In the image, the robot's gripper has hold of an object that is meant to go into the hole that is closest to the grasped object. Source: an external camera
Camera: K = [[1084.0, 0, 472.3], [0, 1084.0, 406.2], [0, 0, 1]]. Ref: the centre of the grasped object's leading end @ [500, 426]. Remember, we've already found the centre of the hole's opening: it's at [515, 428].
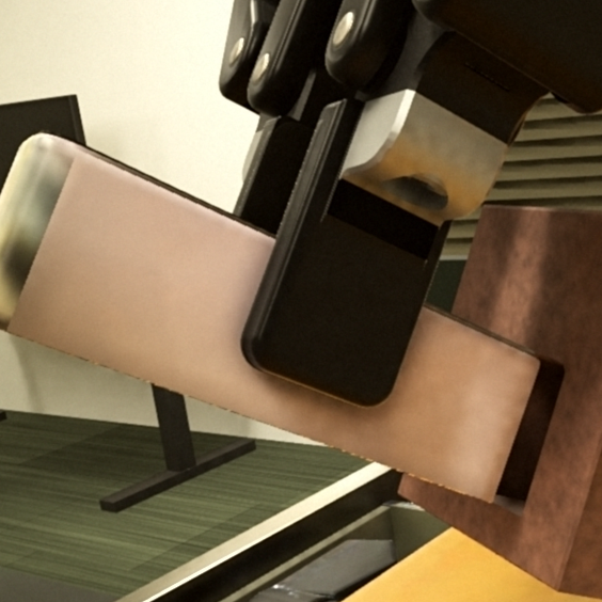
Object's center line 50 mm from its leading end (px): [219, 313]
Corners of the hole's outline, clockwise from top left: [510, 346], [568, 362], [521, 517], [467, 488]
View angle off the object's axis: 58 degrees
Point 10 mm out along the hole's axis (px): [465, 415]
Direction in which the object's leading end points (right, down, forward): [0.80, 0.33, 0.51]
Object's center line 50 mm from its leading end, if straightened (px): [207, 349]
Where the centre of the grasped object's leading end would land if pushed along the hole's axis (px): [522, 432]
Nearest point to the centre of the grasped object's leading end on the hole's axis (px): [494, 422]
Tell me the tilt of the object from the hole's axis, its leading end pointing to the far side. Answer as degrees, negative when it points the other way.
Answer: 0
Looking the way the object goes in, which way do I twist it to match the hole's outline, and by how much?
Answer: Clockwise, 5°
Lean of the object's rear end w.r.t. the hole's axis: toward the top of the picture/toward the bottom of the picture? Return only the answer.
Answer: Up
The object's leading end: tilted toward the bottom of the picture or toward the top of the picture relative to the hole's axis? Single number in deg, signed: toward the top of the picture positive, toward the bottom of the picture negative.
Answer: -6
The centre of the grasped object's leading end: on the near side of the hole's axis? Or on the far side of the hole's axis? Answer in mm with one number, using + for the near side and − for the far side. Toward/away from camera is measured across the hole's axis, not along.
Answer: 2.1
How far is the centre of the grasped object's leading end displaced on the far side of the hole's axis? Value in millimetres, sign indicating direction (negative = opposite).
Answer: -2.1
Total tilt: 6 degrees
